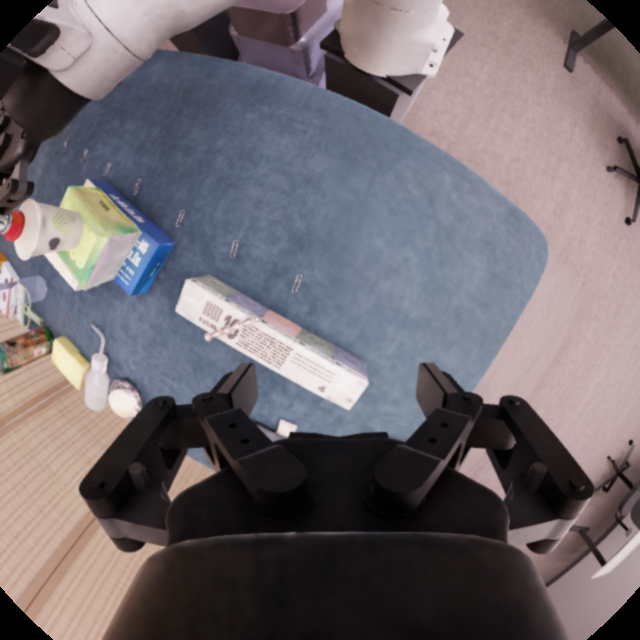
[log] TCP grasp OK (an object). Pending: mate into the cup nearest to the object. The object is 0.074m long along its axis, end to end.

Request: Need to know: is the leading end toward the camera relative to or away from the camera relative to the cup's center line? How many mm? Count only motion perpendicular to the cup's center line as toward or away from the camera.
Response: Hard to tell from this view: somewhere between 7.0 mm toward and 6.0 mm away. A closer look or another angle would help.
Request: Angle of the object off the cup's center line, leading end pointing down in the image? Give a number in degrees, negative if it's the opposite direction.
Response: 12.7
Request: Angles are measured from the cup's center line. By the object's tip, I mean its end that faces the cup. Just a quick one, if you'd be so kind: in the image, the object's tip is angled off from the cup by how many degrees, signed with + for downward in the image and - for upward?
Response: +12.7°
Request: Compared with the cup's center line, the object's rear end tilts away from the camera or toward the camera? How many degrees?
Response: toward, 14.5 deg
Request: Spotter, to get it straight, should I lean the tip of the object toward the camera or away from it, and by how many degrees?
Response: Toward the camera, 14.5°
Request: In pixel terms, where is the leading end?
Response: (16, 226)
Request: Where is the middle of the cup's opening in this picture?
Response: (25, 229)
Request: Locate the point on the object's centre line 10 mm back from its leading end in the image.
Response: (11, 224)
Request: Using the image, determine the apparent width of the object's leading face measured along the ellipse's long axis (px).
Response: 32 px
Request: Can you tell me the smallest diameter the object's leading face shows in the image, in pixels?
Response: 16 px
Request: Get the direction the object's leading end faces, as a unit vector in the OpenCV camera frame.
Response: [-0.24, -0.05, 0.97]
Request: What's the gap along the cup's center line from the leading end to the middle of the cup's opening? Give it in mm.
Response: 13.5 mm
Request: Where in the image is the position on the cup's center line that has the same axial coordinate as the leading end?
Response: (17, 229)
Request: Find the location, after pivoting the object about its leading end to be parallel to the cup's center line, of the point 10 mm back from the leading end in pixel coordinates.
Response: (9, 226)
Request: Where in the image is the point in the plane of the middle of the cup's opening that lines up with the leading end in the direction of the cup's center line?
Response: (24, 226)
